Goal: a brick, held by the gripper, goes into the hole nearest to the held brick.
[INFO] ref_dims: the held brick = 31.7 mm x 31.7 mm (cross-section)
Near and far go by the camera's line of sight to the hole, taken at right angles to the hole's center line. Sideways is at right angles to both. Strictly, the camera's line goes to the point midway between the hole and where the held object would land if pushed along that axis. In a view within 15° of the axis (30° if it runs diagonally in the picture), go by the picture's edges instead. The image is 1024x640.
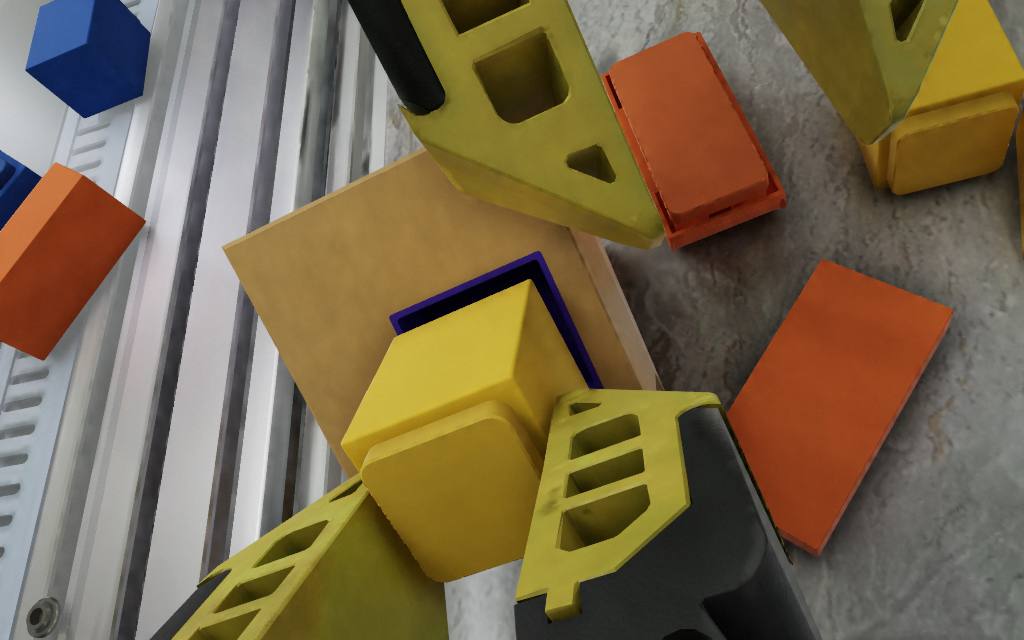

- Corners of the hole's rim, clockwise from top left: (396, 319), (536, 258), (602, 400), (463, 452)
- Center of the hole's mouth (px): (498, 359)
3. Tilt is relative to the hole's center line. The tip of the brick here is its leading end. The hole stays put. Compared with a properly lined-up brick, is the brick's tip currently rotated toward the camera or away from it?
The tip is rotated 7° toward the camera.
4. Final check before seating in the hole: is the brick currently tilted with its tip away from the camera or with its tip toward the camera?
It is tilted with its tip 7° toward the camera.
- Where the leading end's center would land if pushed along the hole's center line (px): (498, 367)
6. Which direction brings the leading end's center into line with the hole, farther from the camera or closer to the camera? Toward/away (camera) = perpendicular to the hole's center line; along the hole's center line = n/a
Closer
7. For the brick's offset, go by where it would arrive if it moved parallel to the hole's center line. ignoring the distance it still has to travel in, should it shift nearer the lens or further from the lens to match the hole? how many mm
nearer the lens, 1.5 mm
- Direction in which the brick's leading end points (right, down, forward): [0.10, -0.43, 0.90]
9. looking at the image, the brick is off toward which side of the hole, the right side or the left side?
the right side
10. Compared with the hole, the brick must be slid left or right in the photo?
Left
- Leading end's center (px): (496, 372)
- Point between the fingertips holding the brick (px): (490, 445)
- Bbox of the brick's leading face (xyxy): [392, 277, 598, 456]
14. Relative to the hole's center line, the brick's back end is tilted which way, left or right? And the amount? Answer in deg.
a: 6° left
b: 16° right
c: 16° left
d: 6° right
d
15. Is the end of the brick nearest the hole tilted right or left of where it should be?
left
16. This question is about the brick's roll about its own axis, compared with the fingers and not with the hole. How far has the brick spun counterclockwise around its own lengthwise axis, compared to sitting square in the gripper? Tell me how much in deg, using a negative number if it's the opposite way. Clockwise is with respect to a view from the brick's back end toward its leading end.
1
